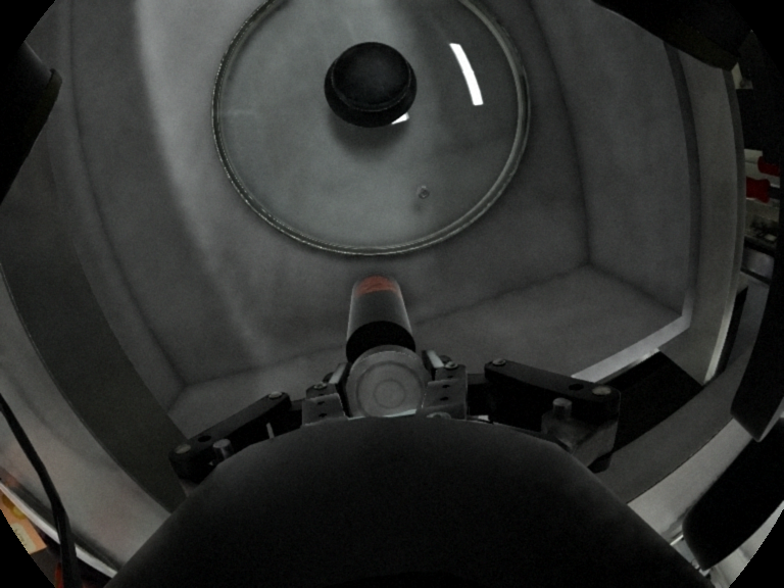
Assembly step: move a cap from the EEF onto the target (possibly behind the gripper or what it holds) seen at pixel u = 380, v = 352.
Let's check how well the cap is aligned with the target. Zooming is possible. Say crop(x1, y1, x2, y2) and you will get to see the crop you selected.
crop(250, 280, 440, 470)
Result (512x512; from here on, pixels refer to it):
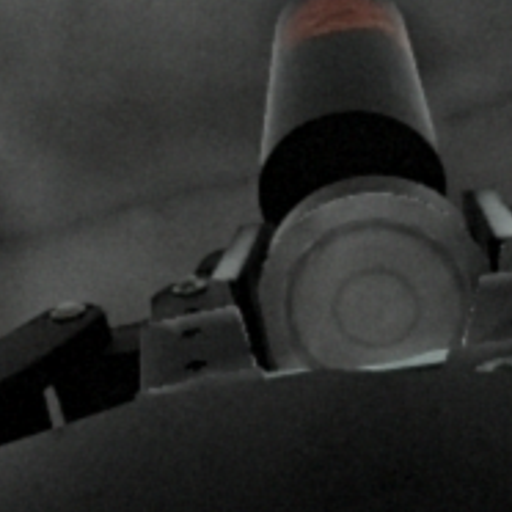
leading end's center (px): (375, 282)
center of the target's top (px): (352, 195)
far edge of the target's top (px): (360, 269)
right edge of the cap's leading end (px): (485, 271)
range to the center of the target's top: 17.6 cm
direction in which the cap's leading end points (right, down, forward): [-0.02, -0.07, 1.00]
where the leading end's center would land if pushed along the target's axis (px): (365, 195)
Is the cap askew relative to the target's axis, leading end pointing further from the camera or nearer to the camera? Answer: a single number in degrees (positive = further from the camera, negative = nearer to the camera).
19
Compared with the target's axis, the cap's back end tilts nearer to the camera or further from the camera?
nearer
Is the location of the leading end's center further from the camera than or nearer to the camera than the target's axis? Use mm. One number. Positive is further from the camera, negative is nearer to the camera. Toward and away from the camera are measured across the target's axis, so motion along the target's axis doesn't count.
0.4
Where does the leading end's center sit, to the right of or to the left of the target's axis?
right
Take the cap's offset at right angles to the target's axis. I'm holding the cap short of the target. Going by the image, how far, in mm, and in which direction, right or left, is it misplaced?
2.7 mm, right
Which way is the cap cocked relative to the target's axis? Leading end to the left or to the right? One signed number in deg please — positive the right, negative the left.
2
